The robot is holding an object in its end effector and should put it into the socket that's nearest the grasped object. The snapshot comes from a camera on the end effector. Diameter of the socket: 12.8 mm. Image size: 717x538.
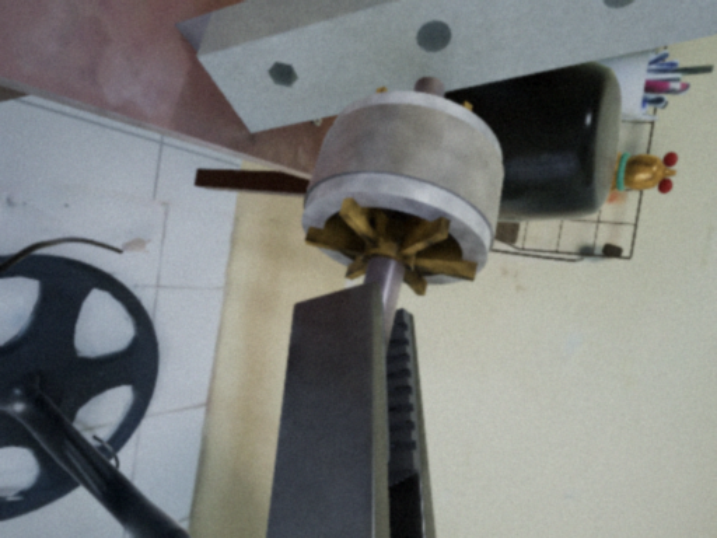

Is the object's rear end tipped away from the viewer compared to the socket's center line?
Yes

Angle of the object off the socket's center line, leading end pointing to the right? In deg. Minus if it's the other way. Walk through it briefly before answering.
Leading end at (429,88)
50 mm back along its center line: (396,223)
If it were straight, that would be at (430,219)
The difference has a component of 34.5 px to the left
At about 3.72 px/mm, that's 34.5 / 3.72 = 9.3 mm
Its rear end leans asin(9.3 / 50) = 11° that way, so its leading end points to the right
Final answer: 11

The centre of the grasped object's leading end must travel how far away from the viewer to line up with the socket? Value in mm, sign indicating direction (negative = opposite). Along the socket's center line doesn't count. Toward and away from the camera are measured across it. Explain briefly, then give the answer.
Leading end at (429,88), socket at (433,37)
Gap along the axis ≈ 38.6 mm
Pushed straight in, it lands at (428,14)
Its miss has a component of 23.0 px toward the viewer
Scale that way ≈ 2.58 px/mm
Offset = 23.0 / 2.58 = 8.9 mm
Final answer: 8.9

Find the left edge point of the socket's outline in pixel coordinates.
(416,38)

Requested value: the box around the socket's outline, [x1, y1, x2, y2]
[416, 20, 451, 52]
